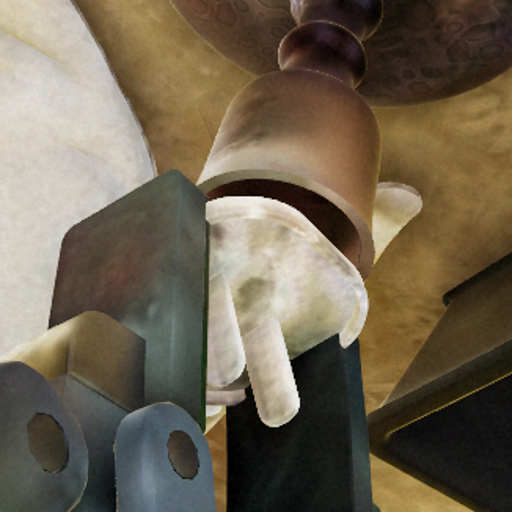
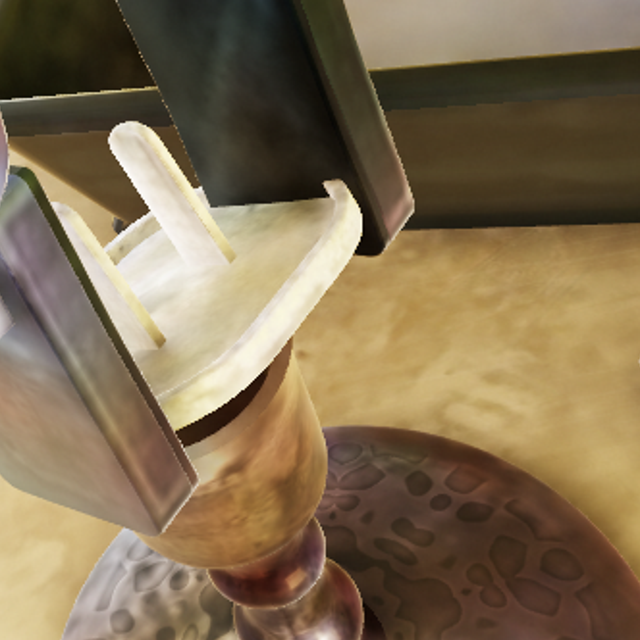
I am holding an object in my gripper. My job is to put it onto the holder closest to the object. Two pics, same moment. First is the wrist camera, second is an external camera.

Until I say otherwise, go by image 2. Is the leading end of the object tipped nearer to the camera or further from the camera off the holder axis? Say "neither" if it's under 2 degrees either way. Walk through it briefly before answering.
If it were straight, the object would be seen about 41° from end-on
It's seen about 64° from end-on
Its tail end leans 64 - 41 = 23° further from the camera, so its leading end points nearer to the camera
Final answer: Nearer
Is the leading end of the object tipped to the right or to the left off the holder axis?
Right
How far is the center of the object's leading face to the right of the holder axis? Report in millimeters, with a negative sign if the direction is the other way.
4.5
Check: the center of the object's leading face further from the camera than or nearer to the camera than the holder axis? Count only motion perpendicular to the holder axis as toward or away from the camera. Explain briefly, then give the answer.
Image 2: leading end at (185, 312), holder at (156, 351)
Image 1: leading end at (232, 301), holder at (274, 242)
Let g be the gap along the axis, d the offset away from image 2's camera, and s the offset to the right in image 2
s ≈ 4.5 mm
In image 2 it looks 2.2 mm out along the axis: 0.65 g + 0.76 d - 0.02 s = 2.2
In image 1 it looks -3.7 mm across the axis (right is positive): 0.99 d + 0.14 s = -3.7
Solving: g = 8.6 mm, d = -4.4 mm
Final answer: Nearer
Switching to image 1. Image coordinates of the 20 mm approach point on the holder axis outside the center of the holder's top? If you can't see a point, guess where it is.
(245, 351)
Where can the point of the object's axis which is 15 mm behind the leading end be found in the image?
(250, 379)
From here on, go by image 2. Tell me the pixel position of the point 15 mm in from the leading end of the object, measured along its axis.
(107, 197)
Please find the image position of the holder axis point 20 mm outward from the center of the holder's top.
(94, 234)
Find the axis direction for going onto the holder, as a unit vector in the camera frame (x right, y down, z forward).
[0.38, 0.64, 0.66]
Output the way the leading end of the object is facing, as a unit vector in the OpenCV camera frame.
[0.55, 0.77, 0.31]
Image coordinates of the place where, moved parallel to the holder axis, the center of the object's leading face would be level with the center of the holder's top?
(209, 361)
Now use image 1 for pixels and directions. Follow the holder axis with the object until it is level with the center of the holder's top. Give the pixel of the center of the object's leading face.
(245, 257)
